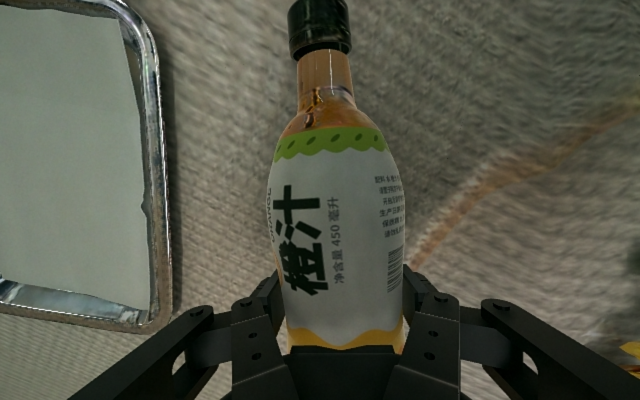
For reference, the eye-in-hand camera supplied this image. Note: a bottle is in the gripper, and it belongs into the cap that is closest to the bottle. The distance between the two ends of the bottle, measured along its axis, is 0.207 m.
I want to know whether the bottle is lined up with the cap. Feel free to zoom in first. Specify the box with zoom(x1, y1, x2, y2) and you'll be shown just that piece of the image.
zoom(180, 0, 450, 270)
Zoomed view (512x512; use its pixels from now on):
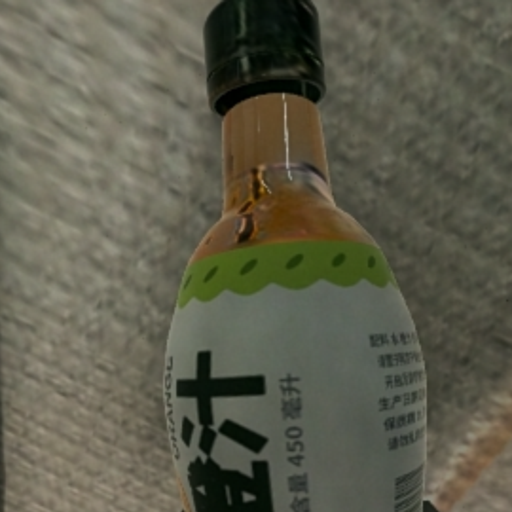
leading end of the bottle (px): [270, 123]
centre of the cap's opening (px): [267, 102]
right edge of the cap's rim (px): [321, 95]
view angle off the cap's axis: 72°
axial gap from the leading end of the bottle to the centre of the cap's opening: 5.6 mm
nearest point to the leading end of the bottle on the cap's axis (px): [269, 125]
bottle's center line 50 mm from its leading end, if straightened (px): [287, 310]
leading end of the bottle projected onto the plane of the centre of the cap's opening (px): [268, 99]
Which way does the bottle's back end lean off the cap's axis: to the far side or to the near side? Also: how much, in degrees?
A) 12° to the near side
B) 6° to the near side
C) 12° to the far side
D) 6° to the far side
A
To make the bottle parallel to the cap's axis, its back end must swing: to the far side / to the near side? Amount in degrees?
far side, 12°
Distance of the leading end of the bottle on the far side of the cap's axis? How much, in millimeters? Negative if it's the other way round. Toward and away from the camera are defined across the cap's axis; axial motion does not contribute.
-1.8
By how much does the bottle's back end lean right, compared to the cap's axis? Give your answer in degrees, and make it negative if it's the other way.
0
